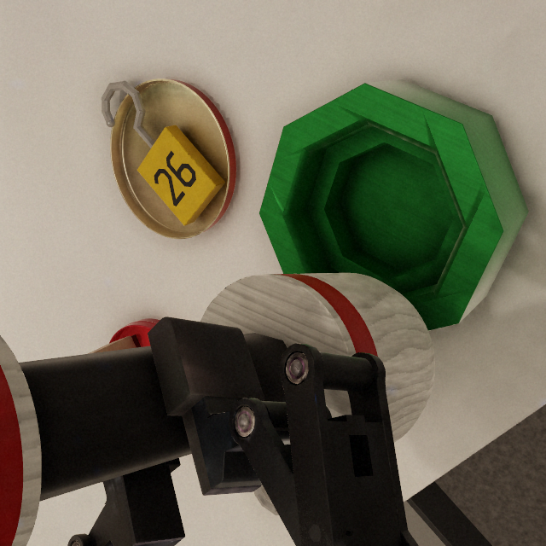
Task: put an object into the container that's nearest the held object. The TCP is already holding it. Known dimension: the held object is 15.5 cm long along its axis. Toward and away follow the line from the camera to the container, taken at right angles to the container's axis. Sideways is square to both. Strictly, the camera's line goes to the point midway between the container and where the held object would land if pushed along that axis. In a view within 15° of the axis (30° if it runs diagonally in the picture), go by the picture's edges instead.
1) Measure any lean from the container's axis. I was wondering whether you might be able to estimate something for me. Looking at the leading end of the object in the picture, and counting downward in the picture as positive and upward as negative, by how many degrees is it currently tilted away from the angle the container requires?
+15°
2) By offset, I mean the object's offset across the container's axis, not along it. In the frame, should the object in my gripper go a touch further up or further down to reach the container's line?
up
